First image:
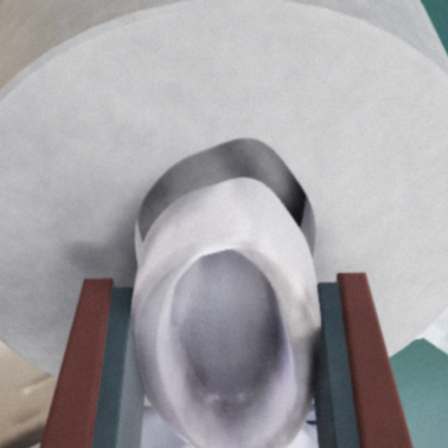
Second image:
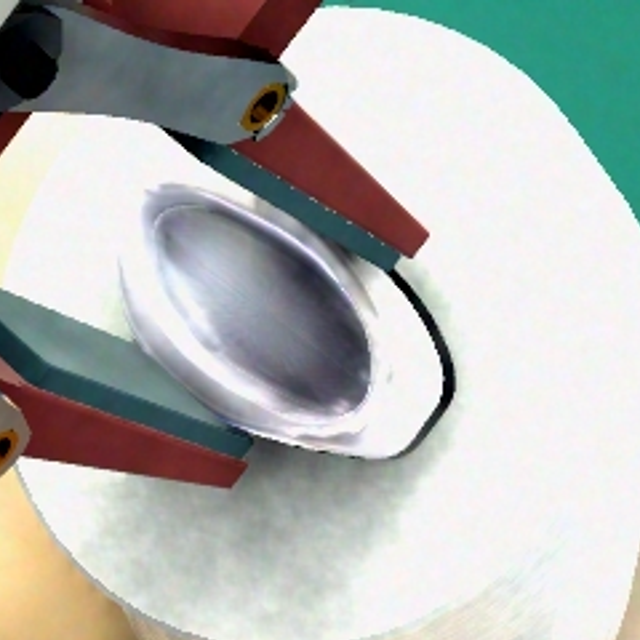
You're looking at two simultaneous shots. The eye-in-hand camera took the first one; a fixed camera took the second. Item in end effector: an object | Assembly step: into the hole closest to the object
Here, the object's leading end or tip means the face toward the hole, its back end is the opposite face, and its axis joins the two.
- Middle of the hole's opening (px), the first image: (227, 261)
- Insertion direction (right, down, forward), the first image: [-0.09, -0.77, 0.63]
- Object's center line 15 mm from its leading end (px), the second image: (245, 300)
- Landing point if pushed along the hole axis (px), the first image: (224, 270)
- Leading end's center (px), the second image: (291, 324)
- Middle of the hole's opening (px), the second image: (297, 322)
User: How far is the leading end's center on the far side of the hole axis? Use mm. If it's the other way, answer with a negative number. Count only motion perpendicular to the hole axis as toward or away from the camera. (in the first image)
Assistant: +2.0
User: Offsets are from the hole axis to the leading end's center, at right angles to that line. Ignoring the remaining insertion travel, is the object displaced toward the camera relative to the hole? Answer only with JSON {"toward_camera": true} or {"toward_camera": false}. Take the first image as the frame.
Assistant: {"toward_camera": false}
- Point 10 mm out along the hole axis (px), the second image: (273, 304)
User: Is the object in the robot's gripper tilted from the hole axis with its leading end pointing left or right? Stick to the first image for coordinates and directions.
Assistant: Right
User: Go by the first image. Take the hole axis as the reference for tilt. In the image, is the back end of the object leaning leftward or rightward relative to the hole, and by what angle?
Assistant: Leftward, 5°
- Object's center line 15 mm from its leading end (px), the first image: (227, 365)
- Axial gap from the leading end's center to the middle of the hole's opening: 5.7 mm
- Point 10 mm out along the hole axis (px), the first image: (232, 305)
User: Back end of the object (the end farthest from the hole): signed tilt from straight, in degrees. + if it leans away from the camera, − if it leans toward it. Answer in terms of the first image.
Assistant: -2°
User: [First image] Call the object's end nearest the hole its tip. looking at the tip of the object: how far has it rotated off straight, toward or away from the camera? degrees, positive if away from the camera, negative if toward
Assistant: +2°
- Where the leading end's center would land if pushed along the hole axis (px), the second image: (305, 334)
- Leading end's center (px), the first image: (227, 294)
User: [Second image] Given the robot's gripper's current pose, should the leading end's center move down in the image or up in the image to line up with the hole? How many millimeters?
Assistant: Up, 1.7 mm
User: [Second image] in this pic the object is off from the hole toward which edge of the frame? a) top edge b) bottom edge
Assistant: b
